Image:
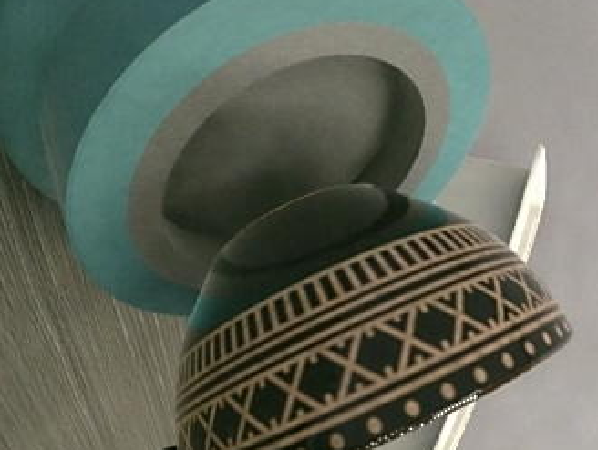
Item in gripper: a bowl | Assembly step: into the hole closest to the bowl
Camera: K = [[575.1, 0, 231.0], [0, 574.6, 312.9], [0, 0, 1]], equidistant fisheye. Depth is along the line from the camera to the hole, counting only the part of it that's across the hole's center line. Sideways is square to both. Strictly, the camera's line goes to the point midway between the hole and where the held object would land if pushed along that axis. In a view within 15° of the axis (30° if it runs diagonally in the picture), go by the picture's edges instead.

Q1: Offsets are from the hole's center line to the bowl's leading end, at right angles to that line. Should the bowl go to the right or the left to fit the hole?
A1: It should go to the right.
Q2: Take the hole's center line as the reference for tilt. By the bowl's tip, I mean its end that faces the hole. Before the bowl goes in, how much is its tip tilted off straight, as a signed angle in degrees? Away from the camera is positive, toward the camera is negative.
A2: -14°
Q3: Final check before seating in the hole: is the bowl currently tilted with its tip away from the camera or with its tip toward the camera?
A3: It is tilted with its tip 14° toward the camera.
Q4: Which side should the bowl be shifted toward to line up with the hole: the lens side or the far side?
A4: the lens side
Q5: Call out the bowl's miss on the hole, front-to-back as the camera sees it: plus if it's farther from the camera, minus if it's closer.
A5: +10.0 mm
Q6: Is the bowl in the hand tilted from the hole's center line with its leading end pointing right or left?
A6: Right
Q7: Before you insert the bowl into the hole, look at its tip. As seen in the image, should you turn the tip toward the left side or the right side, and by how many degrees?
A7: The left side, 5 degrees
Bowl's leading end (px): [298, 232]
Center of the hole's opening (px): [302, 178]
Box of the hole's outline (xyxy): [161, 55, 425, 272]
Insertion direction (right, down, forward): [-0.37, -0.80, 0.47]
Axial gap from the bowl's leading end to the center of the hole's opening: 8.2 mm
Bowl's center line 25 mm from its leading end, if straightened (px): [337, 300]
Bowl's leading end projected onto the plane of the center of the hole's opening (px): [286, 212]
